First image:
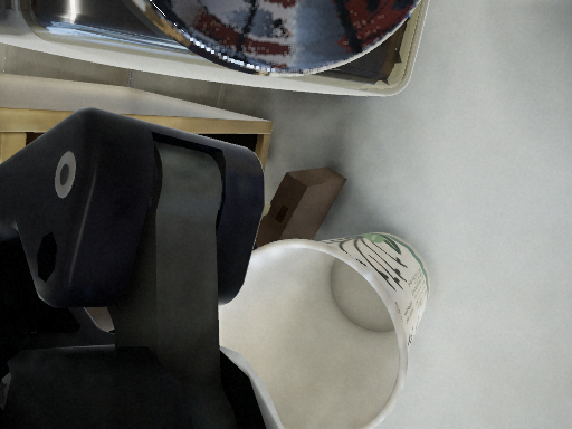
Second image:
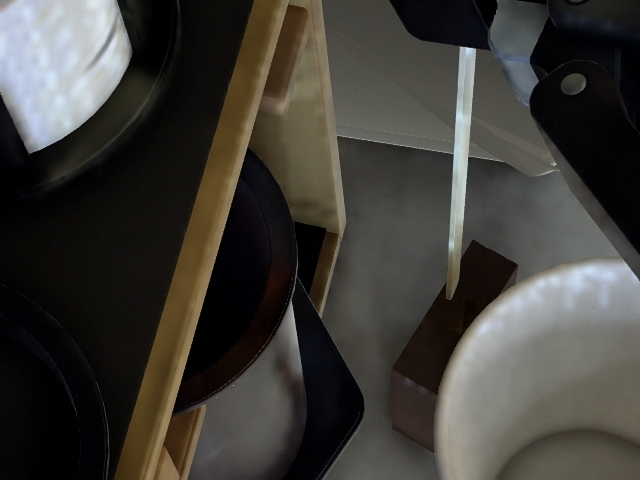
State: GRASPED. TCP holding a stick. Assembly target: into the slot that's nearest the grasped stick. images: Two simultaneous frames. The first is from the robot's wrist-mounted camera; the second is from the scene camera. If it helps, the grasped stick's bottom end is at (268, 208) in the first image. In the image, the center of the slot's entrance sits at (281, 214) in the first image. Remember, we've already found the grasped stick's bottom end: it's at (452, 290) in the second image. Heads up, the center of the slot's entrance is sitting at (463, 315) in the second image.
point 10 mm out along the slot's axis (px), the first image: (273, 216)
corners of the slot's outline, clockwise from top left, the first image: (282, 204), (289, 208), (280, 223), (274, 219)
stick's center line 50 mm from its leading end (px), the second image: (456, 221)
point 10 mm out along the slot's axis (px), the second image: (464, 303)
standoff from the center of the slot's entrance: 9 mm
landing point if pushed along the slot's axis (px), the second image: (451, 301)
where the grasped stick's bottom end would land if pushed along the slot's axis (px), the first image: (276, 206)
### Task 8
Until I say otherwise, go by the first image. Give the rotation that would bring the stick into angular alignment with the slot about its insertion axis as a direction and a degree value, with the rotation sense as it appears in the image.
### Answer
clockwise 10 deg
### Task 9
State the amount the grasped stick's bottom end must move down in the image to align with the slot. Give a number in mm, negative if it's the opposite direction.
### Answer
5
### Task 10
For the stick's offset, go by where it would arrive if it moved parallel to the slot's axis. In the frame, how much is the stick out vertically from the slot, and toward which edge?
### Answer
5 mm, toward the top edge
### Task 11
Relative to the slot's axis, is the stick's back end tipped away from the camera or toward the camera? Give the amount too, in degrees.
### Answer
Can't tell exactly from this view: probably between 4° toward and 26° away. I'd look again from closer, or from another side.
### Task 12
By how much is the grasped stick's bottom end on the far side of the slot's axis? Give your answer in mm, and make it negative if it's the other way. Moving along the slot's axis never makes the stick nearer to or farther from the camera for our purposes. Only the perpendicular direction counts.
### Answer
2
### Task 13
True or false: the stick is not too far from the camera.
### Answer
False
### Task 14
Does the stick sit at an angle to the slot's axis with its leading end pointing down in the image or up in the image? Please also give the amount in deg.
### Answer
Can't tell exactly from this view: probably between 4° up and 25° down. A closer look or another angle would help.
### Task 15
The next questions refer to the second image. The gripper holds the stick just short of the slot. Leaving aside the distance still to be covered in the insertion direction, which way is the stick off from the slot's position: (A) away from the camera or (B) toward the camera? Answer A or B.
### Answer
A
